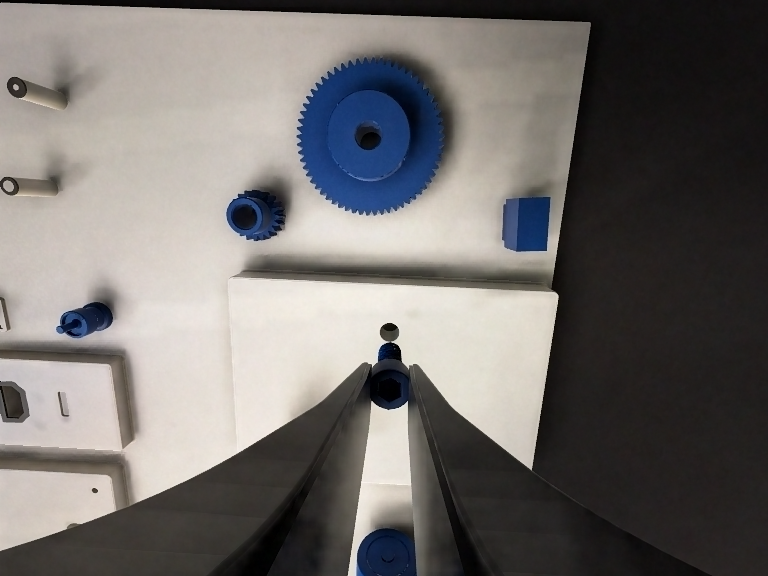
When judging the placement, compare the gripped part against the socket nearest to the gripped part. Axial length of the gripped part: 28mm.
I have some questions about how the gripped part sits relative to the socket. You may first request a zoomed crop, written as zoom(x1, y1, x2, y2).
zoom(330, 280, 470, 420)
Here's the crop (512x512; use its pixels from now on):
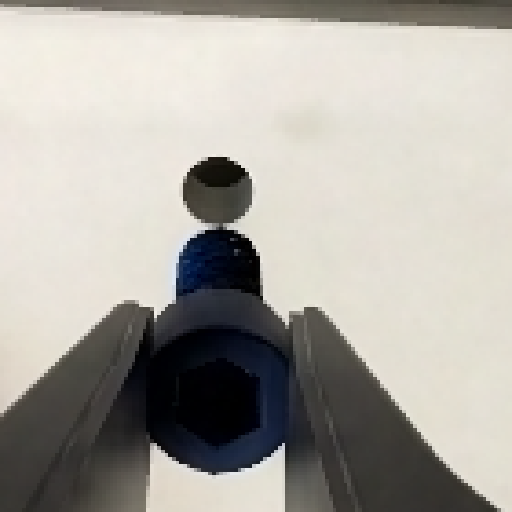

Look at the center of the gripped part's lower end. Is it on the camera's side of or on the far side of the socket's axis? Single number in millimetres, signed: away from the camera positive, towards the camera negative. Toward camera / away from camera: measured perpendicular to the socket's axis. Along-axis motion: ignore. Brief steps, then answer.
Leading end at (218, 264), socket at (218, 191)
Gap along the axis ≈ 33.9 mm
Pushed straight in, it lands at (221, 158)
Its miss has a component of 33.5 px towards the camera
Scale that way ≈ 7.53 px/mm
Offset = 33.5 / 7.53 = 4.4 mm
So: -4.4

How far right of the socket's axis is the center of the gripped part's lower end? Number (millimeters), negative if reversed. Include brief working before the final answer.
Leading end at (218, 264), socket at (218, 191)
Gap along the axis ≈ 33.9 mm
Pushed straight in, it lands at (221, 158)
Its miss has a component of 2.7 px right
Scale that way ≈ 7.92 px/mm
Offset = 2.7 / 7.92 = 0.3 mm
So: 0.3

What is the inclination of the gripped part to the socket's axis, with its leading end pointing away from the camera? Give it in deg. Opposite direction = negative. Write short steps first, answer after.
If it were straight, the gripped part would be seen about 23° from end-on
It's seen about 22° from end-on
Its tail end leans 23 - 22 = 1° towards the camera, so its leading end points away from the camera
So: 1

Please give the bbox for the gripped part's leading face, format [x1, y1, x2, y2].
[176, 225, 260, 303]

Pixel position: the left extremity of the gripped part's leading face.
(176, 263)

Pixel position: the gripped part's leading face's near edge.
(220, 225)

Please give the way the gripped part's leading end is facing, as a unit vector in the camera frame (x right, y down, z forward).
[0.02, -0.21, 0.98]
